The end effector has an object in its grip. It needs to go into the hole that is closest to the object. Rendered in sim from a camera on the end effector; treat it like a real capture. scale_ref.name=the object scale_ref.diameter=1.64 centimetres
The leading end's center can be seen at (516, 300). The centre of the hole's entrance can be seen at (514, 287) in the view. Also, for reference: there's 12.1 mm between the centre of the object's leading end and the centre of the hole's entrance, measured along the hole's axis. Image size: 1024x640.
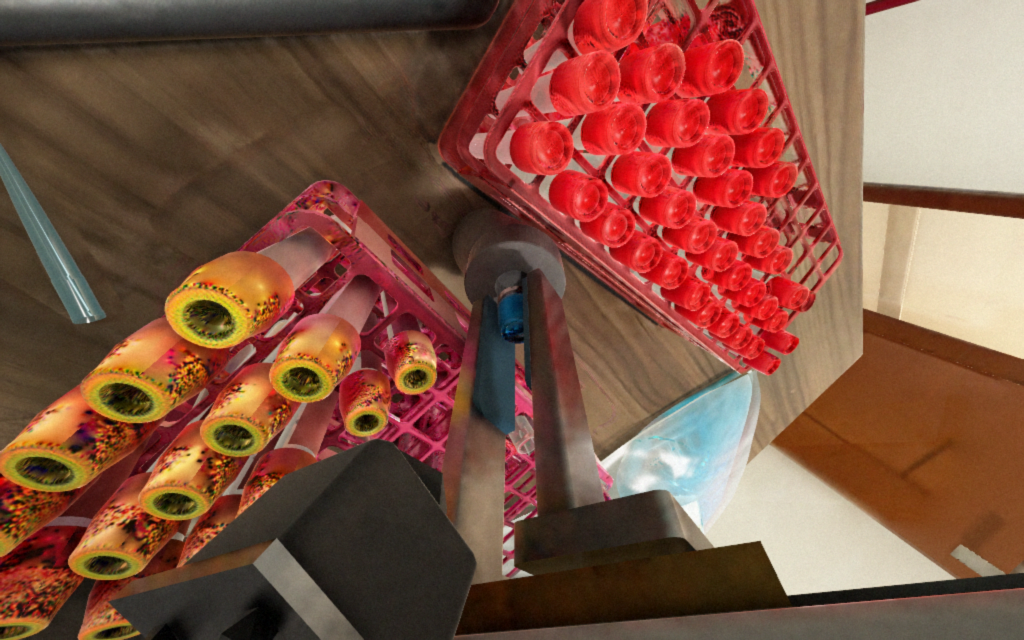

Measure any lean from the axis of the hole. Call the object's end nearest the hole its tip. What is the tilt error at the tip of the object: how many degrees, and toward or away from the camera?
3° toward the camera
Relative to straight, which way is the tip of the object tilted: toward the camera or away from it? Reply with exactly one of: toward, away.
toward
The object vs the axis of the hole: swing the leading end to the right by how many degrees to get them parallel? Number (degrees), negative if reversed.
2
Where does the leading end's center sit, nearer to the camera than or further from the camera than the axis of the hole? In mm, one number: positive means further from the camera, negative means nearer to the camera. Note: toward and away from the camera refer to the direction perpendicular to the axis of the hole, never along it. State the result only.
-1.8
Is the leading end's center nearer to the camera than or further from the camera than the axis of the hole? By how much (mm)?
nearer, 1.8 mm
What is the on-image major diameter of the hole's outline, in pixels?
40 px
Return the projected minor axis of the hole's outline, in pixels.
33 px
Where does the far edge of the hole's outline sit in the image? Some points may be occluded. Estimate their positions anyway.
(515, 303)
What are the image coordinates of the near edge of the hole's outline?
(514, 270)
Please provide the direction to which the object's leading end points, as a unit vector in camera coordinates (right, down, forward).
[-0.03, -0.69, 0.72]
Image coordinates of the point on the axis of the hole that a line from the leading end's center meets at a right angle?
(515, 303)
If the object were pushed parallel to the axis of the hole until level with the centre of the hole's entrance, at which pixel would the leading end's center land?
(516, 283)
